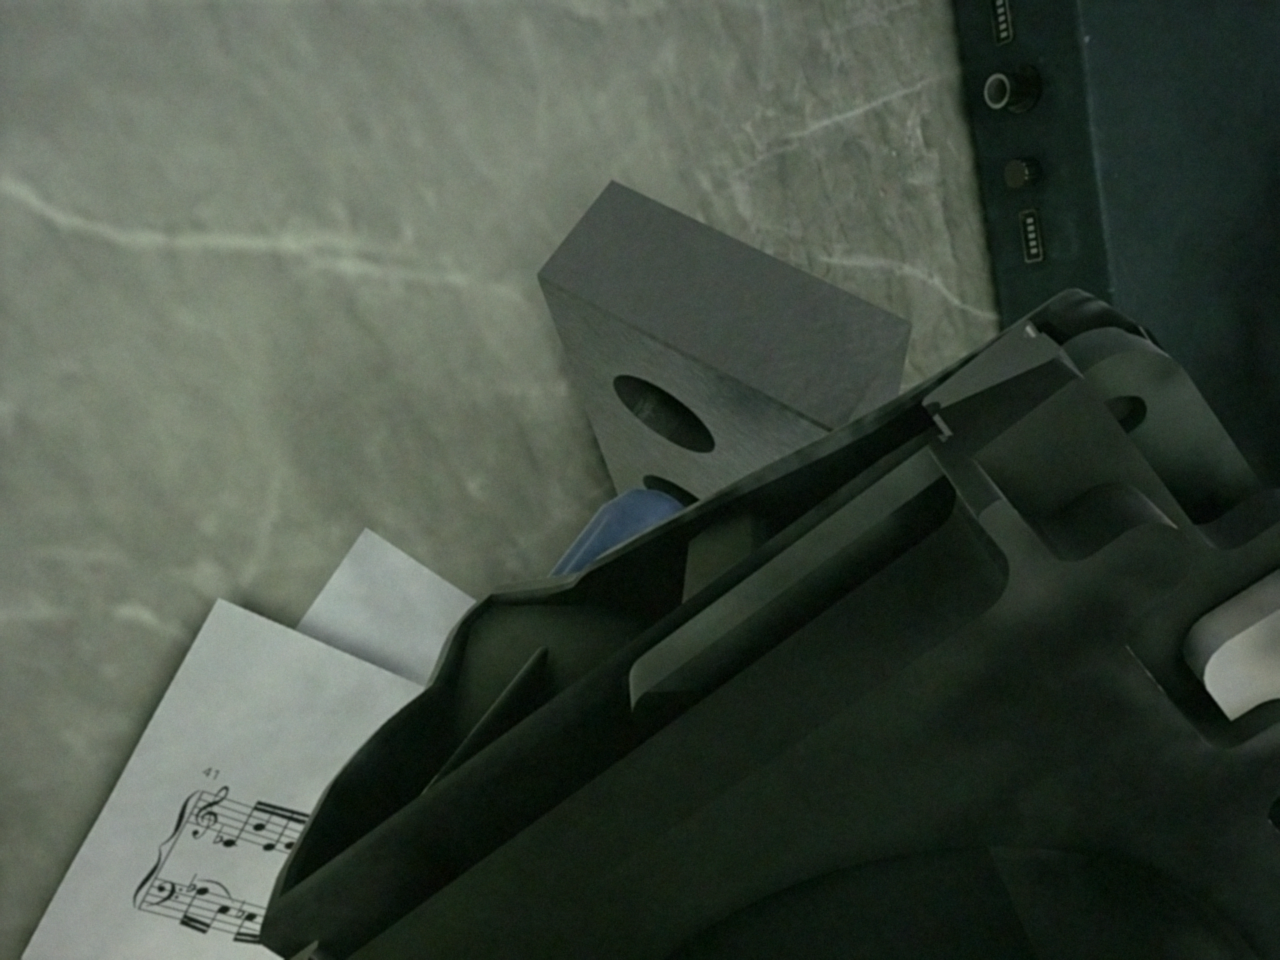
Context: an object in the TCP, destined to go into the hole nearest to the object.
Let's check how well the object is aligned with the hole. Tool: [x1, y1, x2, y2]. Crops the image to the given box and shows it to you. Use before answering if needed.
[590, 280, 900, 590]
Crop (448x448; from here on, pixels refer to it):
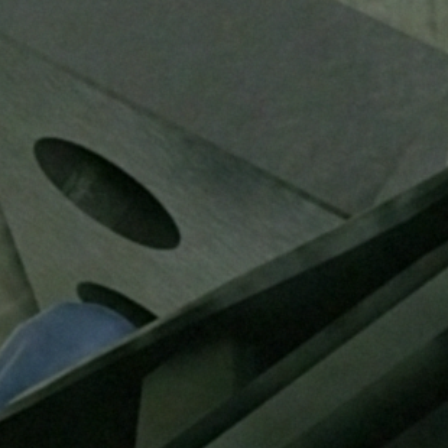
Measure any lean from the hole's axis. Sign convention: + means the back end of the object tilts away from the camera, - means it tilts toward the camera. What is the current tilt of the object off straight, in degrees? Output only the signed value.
-2
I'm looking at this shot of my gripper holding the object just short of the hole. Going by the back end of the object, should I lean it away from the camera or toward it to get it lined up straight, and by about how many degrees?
Away from the camera, 2°
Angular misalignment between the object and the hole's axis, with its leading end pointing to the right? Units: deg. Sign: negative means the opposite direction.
+2
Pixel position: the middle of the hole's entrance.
(106, 195)
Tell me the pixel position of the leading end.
(119, 330)
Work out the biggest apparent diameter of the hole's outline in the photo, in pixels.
177 px
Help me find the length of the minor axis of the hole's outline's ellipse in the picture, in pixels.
58 px
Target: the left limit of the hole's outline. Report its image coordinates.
(33, 143)
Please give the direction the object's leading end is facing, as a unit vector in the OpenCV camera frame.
[0.58, -0.76, 0.30]
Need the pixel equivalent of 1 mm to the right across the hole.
7.8
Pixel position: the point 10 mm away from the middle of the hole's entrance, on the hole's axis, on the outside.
(62, 256)
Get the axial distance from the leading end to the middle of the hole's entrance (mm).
13.8 mm
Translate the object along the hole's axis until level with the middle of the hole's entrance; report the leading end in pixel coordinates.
(179, 244)
